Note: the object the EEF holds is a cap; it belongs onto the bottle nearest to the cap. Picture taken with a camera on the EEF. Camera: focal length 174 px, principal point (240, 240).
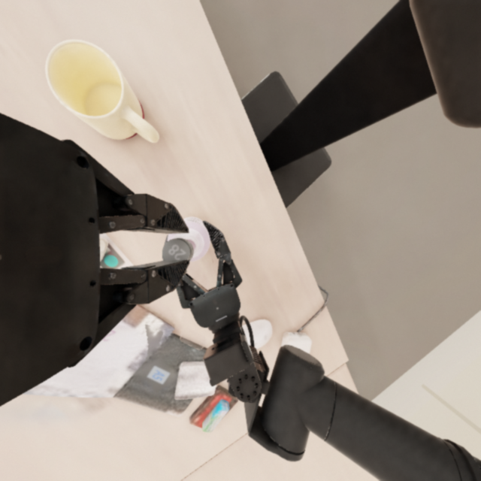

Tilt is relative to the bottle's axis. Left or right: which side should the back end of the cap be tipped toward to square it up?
Right
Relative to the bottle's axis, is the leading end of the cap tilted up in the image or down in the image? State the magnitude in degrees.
down, 11.5°
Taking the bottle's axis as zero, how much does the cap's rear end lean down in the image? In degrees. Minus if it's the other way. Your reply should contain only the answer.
-11.5
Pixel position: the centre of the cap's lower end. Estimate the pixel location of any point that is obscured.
(180, 251)
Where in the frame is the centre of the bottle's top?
(187, 247)
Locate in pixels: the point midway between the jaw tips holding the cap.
(179, 251)
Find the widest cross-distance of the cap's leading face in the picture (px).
28 px
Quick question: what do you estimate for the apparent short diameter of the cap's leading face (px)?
27 px
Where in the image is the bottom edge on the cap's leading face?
(180, 264)
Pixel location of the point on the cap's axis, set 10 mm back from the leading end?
(178, 251)
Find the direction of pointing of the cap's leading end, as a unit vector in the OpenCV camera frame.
[-0.10, 0.02, 0.99]
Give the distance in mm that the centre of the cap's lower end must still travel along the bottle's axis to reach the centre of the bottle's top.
Can't tell exactly from nearly end-on: probably 18 to 43 mm. A look from the side would help.
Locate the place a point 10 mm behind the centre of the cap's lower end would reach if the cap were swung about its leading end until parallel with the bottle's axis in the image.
(179, 253)
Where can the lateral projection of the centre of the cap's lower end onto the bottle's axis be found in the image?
(186, 252)
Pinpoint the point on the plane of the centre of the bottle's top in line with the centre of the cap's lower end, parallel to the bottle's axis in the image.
(182, 247)
